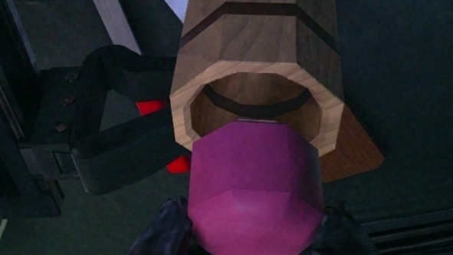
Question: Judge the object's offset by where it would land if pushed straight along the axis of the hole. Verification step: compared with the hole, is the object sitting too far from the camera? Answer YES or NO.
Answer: NO
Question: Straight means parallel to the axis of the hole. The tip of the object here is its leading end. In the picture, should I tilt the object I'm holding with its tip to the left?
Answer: No
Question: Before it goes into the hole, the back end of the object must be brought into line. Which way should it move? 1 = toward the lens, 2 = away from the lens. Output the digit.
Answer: 1
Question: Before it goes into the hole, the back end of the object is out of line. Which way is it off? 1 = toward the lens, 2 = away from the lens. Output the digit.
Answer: 2
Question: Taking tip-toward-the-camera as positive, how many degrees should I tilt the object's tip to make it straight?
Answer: -2 degrees
